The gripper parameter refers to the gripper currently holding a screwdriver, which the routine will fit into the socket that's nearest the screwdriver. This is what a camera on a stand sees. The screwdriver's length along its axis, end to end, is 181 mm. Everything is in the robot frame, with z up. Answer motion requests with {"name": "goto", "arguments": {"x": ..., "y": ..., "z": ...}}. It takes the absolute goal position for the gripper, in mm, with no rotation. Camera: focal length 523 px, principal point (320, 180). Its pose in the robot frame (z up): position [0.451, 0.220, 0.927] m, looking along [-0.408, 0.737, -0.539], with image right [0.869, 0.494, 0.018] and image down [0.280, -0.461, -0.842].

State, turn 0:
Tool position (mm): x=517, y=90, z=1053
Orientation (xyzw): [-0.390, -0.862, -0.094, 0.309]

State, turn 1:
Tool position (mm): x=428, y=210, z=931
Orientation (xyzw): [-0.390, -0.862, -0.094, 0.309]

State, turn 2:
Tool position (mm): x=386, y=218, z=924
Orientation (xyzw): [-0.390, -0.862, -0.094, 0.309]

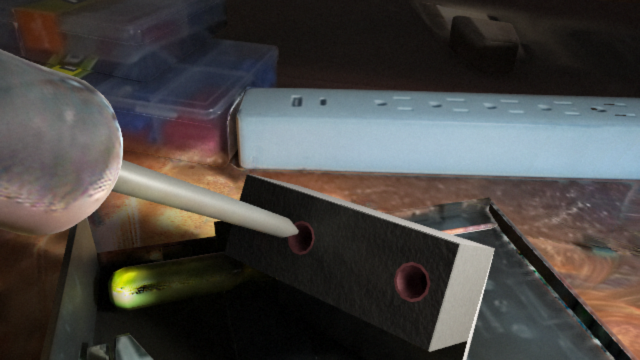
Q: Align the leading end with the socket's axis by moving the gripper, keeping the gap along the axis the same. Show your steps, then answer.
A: Now at x=386, y=218, z=924
Move by x=0, y=-1, z=-1
x: 386 + 0 = 386
y: 218 - 1 = 217
z: 924 - 1 = 923
Final answer: {"name": "goto", "arguments": {"x": 386, "y": 217, "z": 923}}

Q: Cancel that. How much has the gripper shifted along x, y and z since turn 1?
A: x=-42, y=8, z=-7
